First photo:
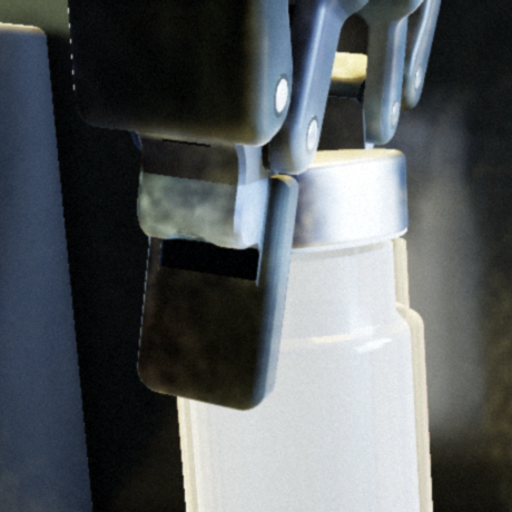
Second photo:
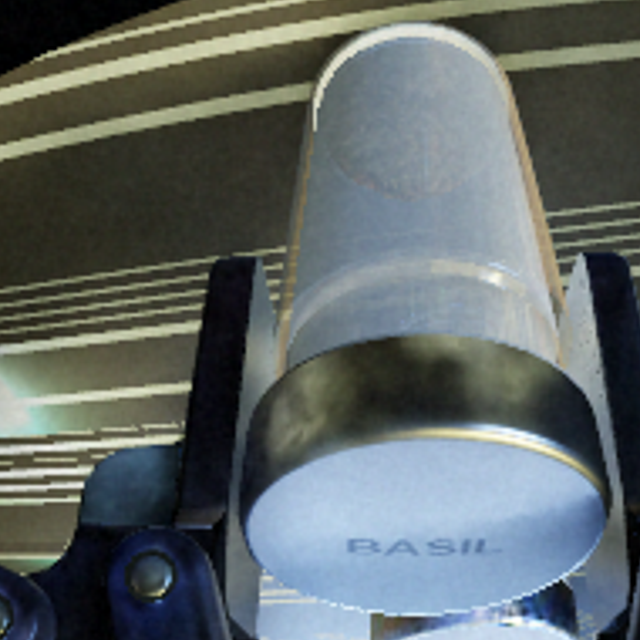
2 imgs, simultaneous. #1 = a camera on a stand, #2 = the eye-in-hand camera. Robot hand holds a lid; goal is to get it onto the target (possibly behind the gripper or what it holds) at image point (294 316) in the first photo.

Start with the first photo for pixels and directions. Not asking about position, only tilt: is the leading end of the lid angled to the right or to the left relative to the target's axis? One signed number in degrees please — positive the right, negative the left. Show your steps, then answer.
Leading end at (275, 238)
10 mm back along its center line: (272, 181)
If it were straight, that would be at (272, 181)
The difference has a component of 0.4 px to the right
At about 5.87 px/mm, that's 0.4 / 5.87 = 0.1 mm
Its rear end leans asin(0.1 / 10) = 1° that way, so its leading end points to the left
Answer: -1
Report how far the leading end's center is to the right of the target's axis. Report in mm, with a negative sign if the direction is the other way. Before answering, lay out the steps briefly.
Leading end at (275, 238), target at (294, 316)
Gap along the axis ≈ 13.9 mm
Pushed straight on, it lands at (281, 317)
Its miss has a component of 13.0 px to the left
Scale that way ≈ 5.76 px/mm
Offset = 13.0 / 5.76 = 2.3 mm
Answer: -2.3
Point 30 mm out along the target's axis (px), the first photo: (282, 145)
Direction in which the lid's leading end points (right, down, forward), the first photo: [0.09, 0.98, 0.17]
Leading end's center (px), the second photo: (422, 449)
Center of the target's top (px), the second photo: (424, 378)
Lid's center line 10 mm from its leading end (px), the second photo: (425, 516)
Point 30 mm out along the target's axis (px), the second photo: (434, 569)
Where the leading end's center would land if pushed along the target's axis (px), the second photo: (418, 368)
